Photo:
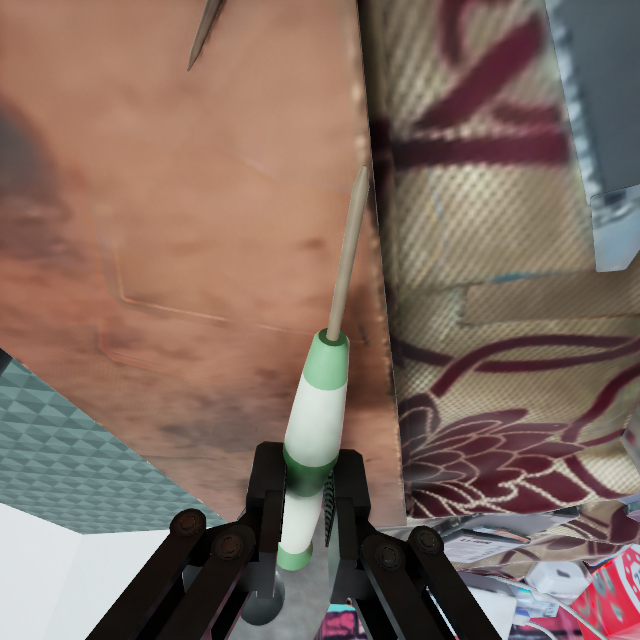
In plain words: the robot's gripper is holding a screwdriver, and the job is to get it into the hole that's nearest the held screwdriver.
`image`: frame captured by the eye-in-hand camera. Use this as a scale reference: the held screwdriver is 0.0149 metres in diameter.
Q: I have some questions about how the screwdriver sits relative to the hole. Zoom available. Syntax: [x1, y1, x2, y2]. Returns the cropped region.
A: [180, 420, 400, 640]
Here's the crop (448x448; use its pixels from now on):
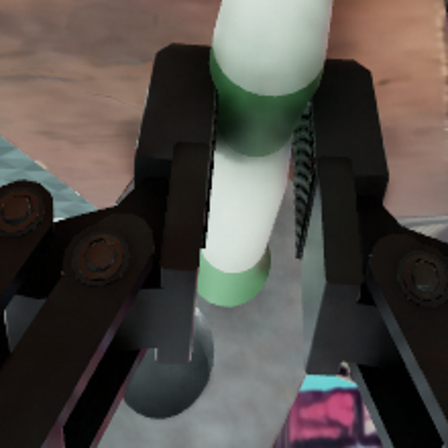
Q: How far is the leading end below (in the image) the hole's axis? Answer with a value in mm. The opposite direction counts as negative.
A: -11
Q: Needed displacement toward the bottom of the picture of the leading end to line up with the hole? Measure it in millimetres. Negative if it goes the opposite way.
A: 11
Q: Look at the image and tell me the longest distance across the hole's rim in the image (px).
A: 124
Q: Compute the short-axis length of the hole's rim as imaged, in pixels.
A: 100
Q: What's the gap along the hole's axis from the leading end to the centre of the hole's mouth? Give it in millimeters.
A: Hard to tell when looking along the axis: about 19 to 38 mm. A side view would help.
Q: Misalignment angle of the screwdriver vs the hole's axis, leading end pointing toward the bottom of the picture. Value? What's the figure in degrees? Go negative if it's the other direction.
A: 8.7
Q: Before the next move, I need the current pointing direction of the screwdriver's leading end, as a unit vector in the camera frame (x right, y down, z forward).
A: [-0.12, 0.77, 0.62]
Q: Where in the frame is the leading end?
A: (227, 263)
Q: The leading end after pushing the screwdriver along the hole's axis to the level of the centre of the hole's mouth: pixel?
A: (223, 288)
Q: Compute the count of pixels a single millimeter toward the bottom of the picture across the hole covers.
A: 6.5
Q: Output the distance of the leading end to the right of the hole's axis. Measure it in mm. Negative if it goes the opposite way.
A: 11
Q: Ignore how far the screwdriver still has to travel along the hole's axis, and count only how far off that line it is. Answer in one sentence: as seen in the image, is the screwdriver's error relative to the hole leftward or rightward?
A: Its error is rightward.
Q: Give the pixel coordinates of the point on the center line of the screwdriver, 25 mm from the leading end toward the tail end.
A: (240, 199)
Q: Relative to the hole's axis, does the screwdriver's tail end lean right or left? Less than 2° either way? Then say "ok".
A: ok
